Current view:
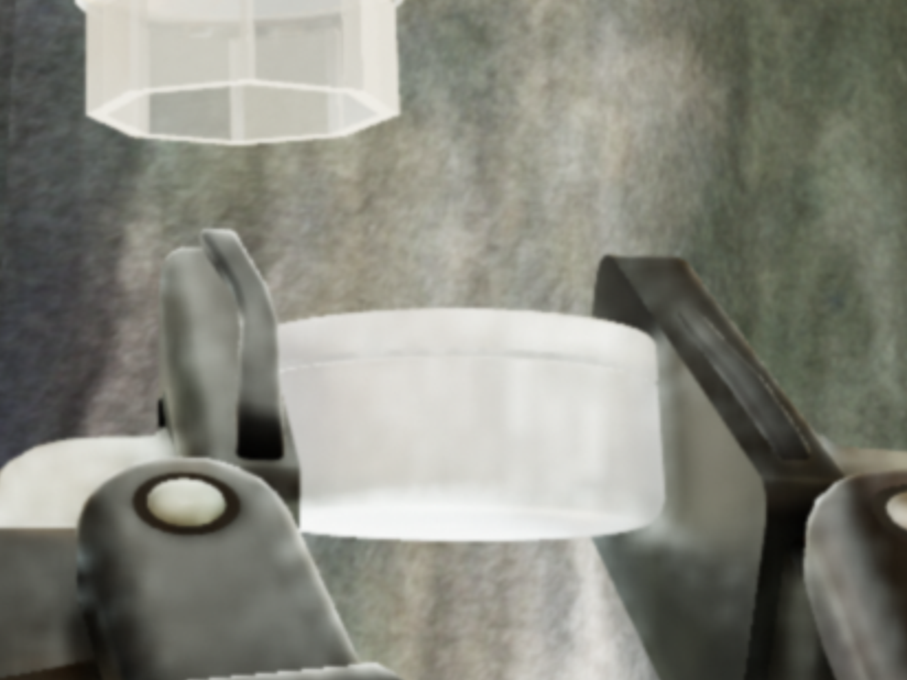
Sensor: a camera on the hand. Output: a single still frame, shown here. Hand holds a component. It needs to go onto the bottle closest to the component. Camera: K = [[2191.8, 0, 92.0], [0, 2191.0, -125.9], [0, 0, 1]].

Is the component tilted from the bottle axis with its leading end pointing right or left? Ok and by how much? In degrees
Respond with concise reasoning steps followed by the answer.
Leading end at (446, 344)
10 mm back along its center line: (451, 491)
If it were straight, that would be at (453, 492)
The difference has a component of 1.8 px left
At about 14.67 px/mm, that's 1.8 / 14.67 = 0.1 mm
Its tail end leans asin(0.1 / 10) = 1° that way, so its leading end points right
=> right, 1°
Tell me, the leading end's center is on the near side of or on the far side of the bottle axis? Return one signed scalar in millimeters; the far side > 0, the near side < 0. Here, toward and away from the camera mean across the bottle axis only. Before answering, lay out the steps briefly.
Leading end at (446, 344), bottle at (243, 115)
Gap along the axis ≈ 17.4 mm
Pushed straight on, it lands at (435, 102)
Its miss has a component of 8.5 px to the near side
Scale that way ≈ 2.89 px/mm
Offset = 8.5 / 2.89 = 2.9 mm
=> -2.9
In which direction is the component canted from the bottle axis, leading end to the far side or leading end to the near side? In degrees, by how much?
far side, 3°
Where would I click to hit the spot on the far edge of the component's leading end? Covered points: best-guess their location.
(439, 376)
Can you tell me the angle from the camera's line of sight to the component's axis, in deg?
80°
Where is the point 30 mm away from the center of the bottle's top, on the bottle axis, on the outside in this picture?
(251, 532)
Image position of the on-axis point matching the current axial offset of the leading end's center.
(247, 351)
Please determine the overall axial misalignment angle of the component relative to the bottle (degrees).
3°
